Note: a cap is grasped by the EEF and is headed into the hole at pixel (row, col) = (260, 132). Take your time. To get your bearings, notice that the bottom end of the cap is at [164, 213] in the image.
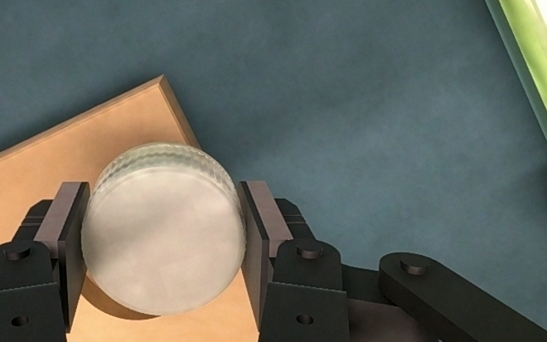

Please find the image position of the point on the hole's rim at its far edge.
[116, 317]

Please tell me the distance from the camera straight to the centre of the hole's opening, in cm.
19.3 cm

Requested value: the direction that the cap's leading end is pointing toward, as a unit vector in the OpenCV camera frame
[0.00, -0.23, 0.97]

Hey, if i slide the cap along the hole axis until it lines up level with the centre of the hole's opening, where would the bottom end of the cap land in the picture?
[171, 183]

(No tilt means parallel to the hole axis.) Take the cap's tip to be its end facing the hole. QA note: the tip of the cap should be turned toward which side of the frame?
Right

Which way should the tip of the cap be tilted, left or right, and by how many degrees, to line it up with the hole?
Right, 4 degrees

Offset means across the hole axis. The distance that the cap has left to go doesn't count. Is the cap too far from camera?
No

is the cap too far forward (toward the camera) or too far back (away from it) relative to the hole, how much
too far forward, 29.6 mm
